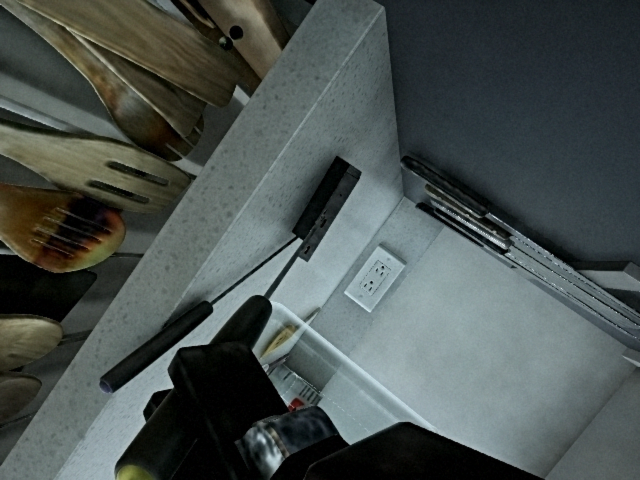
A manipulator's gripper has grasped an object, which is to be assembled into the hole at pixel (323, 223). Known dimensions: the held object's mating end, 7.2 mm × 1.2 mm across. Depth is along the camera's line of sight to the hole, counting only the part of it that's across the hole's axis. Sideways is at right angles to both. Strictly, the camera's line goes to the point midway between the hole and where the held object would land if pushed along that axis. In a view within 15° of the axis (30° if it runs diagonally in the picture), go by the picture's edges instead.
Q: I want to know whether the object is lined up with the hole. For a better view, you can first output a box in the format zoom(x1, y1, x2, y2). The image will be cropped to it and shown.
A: zoom(280, 160, 380, 260)
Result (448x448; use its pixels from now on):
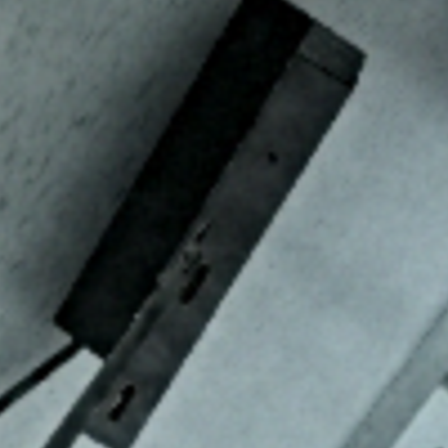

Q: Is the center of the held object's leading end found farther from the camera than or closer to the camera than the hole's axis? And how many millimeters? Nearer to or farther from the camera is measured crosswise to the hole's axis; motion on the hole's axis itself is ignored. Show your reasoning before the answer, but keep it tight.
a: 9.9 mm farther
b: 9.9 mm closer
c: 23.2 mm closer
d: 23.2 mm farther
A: Leading end at (205, 237), hole at (194, 284)
Gap along the axis ≈ 6.5 mm
Pushed straight in, it lands at (210, 227)
Its miss has a component of 57.5 px closer to the camera
Scale that way ≈ 5.78 px/mm
Offset = 57.5 / 5.78 = 9.9 mm
=> b

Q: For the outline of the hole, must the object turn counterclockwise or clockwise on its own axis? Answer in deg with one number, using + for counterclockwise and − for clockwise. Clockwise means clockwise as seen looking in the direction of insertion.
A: -17

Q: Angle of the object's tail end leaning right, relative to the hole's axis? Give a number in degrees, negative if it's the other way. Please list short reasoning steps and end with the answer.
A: Leading end at (205, 237)
50 mm back along its center line: (143, 325)
If it were straight, that would be at (153, 329)
The difference has a component of 11.0 px left
At about 7.38 px/mm, that's 11.0 / 7.38 = 1.5 mm
Its tail end leans asin(1.5 / 50) = 2° that way, so its leading end points right
=> -2
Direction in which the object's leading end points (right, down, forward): [0.18, -0.30, 0.94]
